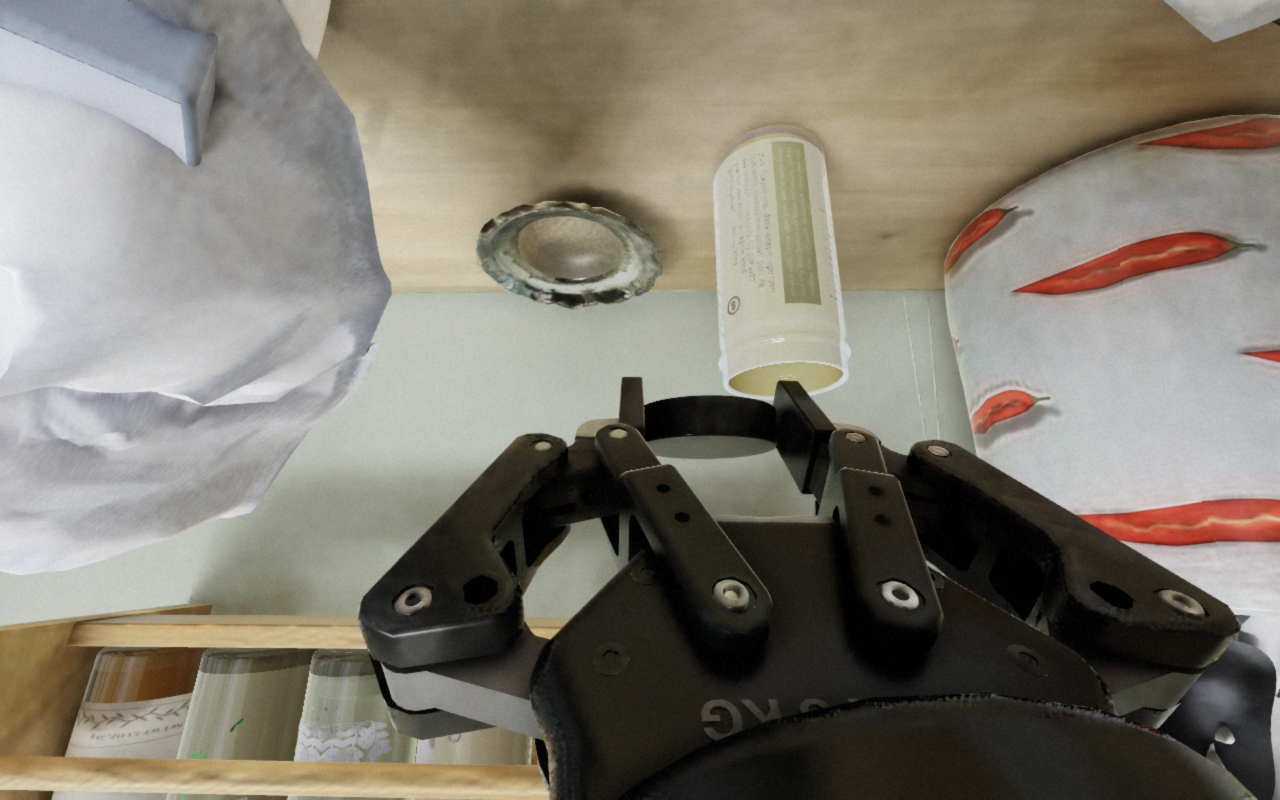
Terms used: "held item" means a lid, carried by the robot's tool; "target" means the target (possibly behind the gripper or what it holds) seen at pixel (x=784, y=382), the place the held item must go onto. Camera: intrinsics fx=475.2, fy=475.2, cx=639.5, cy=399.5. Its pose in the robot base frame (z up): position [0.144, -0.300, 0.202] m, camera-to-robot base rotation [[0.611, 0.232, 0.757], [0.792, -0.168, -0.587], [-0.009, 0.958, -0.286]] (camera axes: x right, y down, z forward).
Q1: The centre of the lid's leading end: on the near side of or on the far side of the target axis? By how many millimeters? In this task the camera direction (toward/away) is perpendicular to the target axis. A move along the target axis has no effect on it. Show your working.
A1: Leading end at (704, 414), target at (784, 382)
Gap along the axis ≈ 13.0 mm
Pushed straight on, it lands at (703, 380)
Its miss has a component of 7.3 px to the near side
Scale that way ≈ 0.85 px/mm
Offset = 7.3 / 0.85 = 8.6 mm
Answer: 8.6 mm to the near side
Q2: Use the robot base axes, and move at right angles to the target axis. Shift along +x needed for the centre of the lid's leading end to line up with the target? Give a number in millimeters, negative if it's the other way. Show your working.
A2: Move right ≈ 29.5 mm, along [0.42, 0.91, 0.00]
Move to the far side ≈ 8.6 mm, along [0.91, -0.42, 0.00]
x: 29.5 × 0.42 + 8.6 × 0.91 = 20.2 mm
Answer: 20.2
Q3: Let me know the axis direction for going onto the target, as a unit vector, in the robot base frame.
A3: [0.00, 0.00, -1.00]
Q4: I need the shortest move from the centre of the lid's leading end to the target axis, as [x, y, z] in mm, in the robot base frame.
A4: [20.2, 23.1, 0.0]
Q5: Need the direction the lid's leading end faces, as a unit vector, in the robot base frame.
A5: [-0.01, 0.01, -1.00]
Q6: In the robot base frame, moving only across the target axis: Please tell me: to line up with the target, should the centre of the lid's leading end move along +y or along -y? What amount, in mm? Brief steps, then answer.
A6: Move right ≈ 29.5 mm, along [0.42, 0.91, 0.00]
Move to the far side ≈ 8.6 mm, along [0.91, -0.42, 0.00]
y: 29.5 × 0.91 + 8.6 × -0.42 = 23.2 mm
Answer: 23.2 mm +y
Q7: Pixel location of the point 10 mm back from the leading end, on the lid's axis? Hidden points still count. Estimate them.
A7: (704, 441)
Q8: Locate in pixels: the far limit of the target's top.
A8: (780, 399)
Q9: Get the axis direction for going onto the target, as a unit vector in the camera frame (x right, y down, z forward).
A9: [0.01, -0.96, 0.29]
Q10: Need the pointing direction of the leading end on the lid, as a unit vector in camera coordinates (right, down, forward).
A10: [0.01, -0.96, 0.27]
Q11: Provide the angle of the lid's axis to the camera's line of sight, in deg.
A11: 76
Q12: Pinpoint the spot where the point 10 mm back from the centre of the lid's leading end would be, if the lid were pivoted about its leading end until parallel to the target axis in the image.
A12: (705, 441)
